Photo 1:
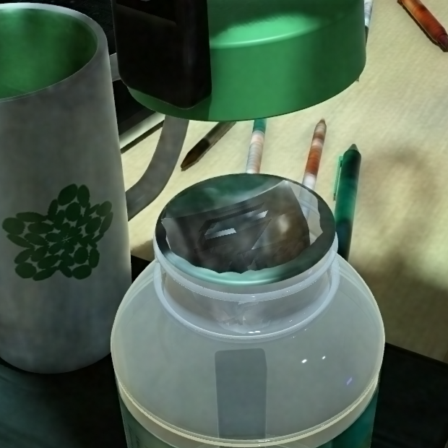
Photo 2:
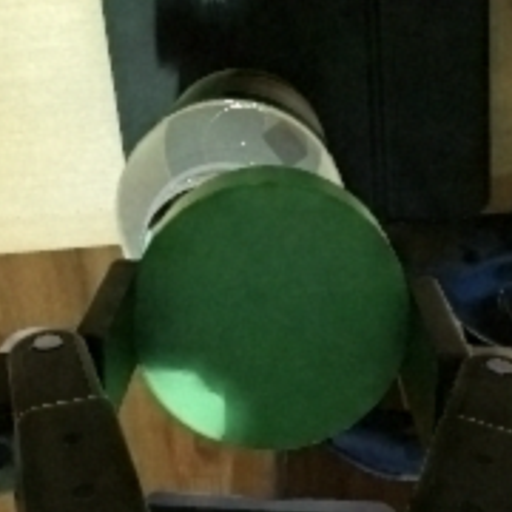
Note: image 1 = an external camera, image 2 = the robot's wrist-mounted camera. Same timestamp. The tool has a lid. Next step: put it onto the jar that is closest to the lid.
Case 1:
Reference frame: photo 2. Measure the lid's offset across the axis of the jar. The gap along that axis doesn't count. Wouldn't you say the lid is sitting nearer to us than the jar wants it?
Yes

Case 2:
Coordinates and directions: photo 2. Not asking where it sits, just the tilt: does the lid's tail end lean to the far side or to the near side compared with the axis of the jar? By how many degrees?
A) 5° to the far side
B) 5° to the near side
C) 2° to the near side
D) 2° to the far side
B
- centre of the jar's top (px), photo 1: (245, 222)
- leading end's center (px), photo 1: (245, 65)
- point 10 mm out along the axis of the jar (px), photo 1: (244, 192)
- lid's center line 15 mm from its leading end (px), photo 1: (239, 7)
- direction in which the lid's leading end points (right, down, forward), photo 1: [0.10, 0.79, 0.61]
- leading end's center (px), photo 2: (268, 291)
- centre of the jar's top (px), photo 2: (221, 261)
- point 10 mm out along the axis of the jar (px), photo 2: (219, 275)
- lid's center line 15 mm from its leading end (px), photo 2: (268, 315)
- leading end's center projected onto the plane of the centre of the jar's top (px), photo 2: (269, 236)
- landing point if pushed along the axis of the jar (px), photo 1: (248, 187)

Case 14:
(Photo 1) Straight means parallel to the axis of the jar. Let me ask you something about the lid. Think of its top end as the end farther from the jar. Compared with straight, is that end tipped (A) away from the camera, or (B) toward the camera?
A
